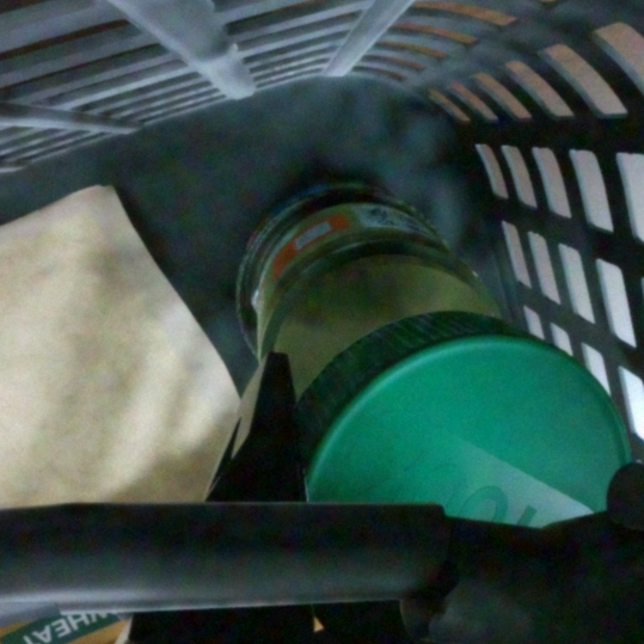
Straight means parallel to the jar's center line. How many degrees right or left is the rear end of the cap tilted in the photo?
9.1° right.
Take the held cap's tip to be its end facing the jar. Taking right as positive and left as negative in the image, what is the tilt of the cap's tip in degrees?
-9.1°
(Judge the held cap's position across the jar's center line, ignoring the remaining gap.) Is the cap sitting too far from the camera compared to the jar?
Yes
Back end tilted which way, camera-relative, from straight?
Toward the camera.
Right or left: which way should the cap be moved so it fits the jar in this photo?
left
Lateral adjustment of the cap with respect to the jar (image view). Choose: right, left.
Left
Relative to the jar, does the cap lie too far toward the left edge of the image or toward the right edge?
It lies too far toward the right edge.
